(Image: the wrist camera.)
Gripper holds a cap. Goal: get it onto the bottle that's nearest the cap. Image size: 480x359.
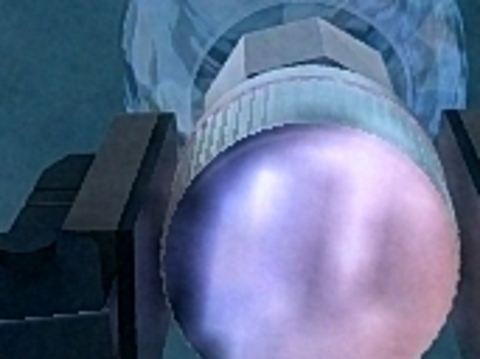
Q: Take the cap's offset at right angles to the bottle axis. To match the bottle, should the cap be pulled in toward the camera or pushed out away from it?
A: Pulled in
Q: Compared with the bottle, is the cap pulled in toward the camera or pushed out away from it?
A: Pushed out
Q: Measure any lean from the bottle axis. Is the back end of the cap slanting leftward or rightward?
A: It slants leftward.
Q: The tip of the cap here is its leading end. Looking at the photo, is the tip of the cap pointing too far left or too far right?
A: It's pointing too far right.
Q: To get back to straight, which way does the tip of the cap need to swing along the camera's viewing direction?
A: Toward the camera
